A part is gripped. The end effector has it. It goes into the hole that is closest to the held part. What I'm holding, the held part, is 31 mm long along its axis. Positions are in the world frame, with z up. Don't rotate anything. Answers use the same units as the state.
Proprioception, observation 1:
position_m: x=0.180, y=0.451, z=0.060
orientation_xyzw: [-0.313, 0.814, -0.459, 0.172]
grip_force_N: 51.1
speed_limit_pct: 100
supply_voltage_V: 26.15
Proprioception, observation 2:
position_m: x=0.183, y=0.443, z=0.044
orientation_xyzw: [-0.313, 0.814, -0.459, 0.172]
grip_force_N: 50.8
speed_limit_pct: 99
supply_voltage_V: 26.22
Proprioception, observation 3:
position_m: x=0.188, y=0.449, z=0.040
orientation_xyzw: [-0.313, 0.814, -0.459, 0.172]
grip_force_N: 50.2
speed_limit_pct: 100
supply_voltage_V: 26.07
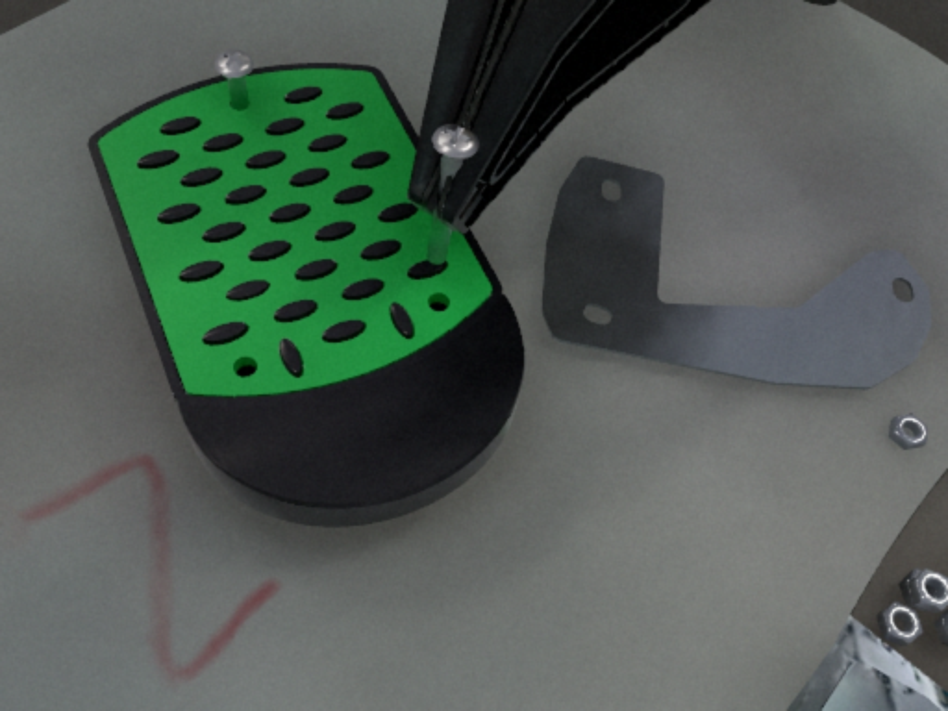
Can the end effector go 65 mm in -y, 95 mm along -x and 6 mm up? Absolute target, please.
x=0.093, y=0.384, z=0.046
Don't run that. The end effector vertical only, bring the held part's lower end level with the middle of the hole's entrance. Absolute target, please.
x=0.188, y=0.449, z=0.035
